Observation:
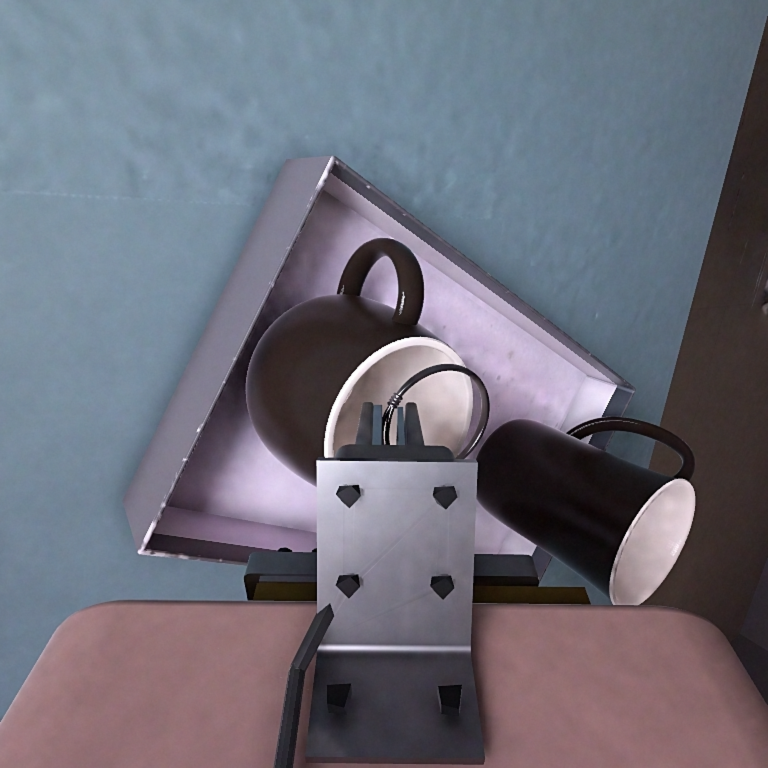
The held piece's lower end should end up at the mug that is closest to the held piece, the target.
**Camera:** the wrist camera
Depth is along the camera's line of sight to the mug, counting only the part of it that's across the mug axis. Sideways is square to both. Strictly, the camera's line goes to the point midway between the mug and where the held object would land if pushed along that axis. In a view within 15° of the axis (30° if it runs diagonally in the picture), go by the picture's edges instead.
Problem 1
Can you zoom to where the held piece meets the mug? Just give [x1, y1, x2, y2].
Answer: [220, 200, 570, 550]
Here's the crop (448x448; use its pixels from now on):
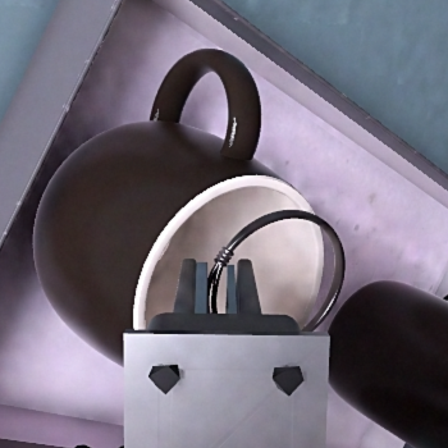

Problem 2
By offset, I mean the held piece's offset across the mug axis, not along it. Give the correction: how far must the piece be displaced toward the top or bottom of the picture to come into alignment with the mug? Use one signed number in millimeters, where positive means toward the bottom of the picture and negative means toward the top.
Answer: +7.1 mm

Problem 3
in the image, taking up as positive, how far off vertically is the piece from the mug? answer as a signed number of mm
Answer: +7.1 mm

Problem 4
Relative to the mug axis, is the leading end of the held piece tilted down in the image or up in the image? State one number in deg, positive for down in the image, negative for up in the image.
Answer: -7

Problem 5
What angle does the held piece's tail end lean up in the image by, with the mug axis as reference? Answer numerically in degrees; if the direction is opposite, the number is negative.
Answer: -7

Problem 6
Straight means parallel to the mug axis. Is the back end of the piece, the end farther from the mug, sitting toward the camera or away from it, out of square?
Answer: Toward the camera

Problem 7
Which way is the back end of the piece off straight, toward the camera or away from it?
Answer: Toward the camera, by 6°.

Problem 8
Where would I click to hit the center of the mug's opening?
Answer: x=238, y=291

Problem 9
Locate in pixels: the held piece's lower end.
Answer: x=272, y=283

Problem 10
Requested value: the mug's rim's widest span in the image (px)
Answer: 217 px

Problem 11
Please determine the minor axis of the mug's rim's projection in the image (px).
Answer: 153 px

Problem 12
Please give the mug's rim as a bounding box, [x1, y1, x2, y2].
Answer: [145, 188, 317, 389]

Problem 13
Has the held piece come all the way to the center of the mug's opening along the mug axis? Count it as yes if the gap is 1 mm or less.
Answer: no

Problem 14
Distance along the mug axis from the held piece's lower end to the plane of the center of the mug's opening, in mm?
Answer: 10.4 mm

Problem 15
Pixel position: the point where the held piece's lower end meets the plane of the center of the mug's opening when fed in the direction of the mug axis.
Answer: x=249, y=270
